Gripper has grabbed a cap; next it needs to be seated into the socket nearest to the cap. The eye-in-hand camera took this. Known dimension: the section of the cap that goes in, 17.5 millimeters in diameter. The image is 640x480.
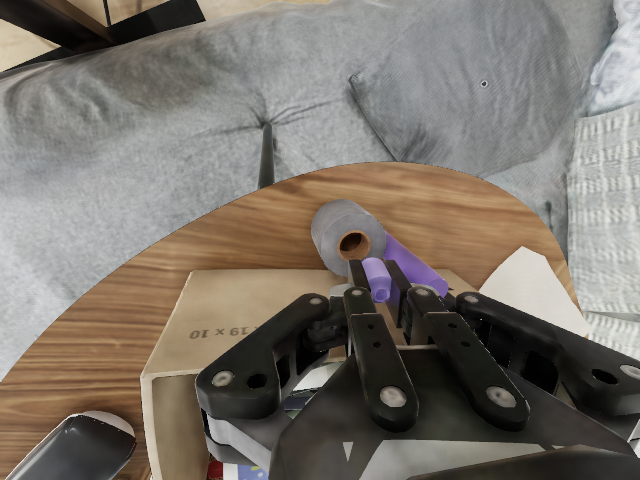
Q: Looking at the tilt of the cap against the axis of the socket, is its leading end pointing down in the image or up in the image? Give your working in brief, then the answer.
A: Leading end at (371, 268)
20 mm back along its center line: (378, 289)
If it were straight, that would be at (384, 285)
The difference has a component of 2.9 px down in the image
At about 1.67 px/mm, that's 2.9 / 1.67 = 1.7 mm
Its back end leans asin(1.7 / 20) = 5° that way, so its leading end points up in the image
So: up

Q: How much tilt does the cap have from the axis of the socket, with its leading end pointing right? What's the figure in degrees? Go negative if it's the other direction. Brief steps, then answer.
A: Leading end at (371, 268)
20 mm back along its center line: (378, 289)
If it were straight, that would be at (384, 285)
The difference has a component of 6.0 px left
At about 1.82 px/mm, that's 6.0 / 1.82 = 3.3 mm
Its back end leans asin(3.3 / 20) = 9° that way, so its leading end points right
So: +9
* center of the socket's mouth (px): (354, 246)
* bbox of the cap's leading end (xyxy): [357, 256, 384, 279]
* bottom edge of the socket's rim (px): (353, 260)
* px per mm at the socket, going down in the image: 1.3
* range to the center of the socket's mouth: 20.1 cm
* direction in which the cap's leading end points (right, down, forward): [-0.02, -0.44, 0.90]
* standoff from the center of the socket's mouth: 34.2 mm
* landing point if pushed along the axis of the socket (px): (354, 246)
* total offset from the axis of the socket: 0.2 mm
